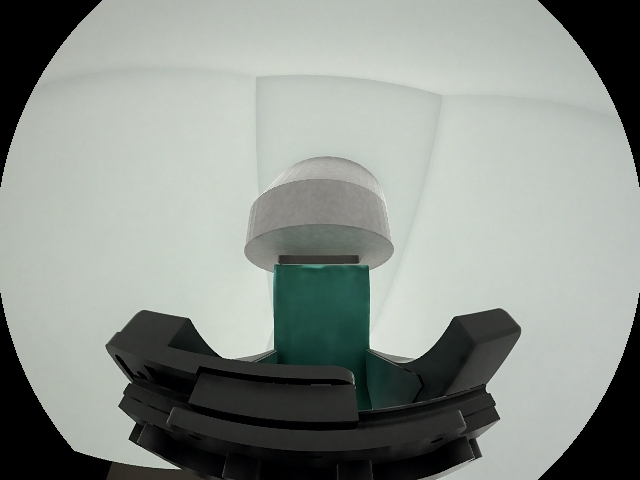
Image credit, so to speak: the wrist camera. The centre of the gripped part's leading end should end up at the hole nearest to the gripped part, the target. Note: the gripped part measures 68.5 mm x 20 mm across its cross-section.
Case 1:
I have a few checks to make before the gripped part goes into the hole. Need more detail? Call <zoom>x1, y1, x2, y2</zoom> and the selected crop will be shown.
<zoom>230, 210, 430, 410</zoom>
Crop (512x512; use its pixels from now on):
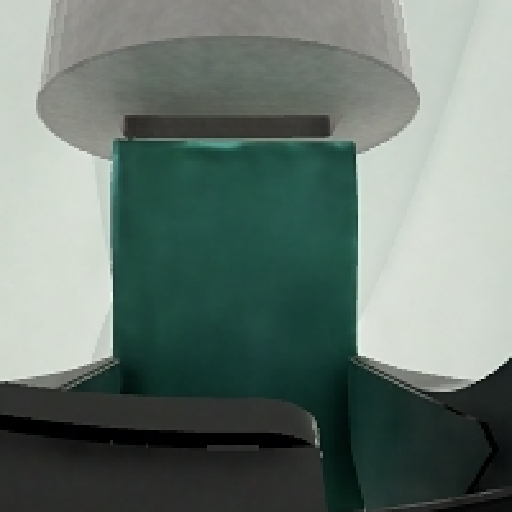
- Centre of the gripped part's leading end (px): (233, 150)
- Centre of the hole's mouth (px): (228, 127)
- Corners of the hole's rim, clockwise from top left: (114, 115), (343, 115), (330, 137), (123, 137)
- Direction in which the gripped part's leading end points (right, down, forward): [0.00, -0.92, 0.40]
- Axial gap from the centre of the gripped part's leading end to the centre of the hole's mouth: 10.5 mm
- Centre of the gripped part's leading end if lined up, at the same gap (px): (228, 159)
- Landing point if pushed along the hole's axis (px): (233, 116)
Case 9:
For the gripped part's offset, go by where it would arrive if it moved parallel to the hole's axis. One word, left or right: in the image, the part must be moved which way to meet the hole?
left
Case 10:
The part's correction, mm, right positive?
-1.6 mm
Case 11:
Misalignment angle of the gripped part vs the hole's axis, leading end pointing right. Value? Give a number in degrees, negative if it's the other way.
1
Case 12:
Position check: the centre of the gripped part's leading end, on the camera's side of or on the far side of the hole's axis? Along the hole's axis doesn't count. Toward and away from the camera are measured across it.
Camera's side
